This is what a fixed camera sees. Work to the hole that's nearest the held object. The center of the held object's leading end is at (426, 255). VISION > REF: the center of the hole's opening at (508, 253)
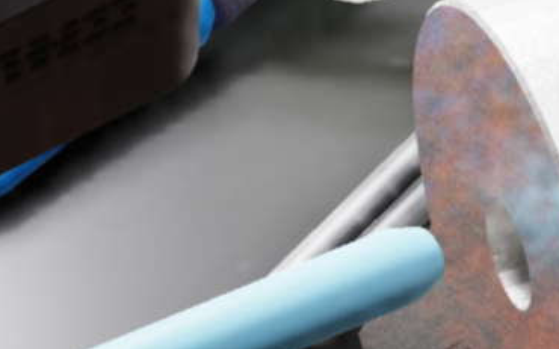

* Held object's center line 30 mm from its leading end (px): (211, 342)
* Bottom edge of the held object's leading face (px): (438, 287)
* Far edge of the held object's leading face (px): (409, 261)
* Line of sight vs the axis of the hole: 74 degrees
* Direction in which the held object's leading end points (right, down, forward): [0.77, -0.32, 0.55]
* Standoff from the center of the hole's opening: 7.3 mm
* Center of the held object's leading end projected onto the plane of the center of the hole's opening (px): (485, 238)
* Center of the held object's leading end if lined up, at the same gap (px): (448, 270)

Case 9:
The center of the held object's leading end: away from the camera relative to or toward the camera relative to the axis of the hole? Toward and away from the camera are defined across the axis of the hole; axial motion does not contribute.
Away

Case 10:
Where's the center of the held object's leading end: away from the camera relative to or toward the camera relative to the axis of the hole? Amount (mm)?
Away, 7.4 mm

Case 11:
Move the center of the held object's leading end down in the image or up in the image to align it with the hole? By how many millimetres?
Down, 2.4 mm

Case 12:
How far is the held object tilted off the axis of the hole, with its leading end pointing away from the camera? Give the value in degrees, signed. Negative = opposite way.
17
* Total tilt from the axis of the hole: 17 degrees
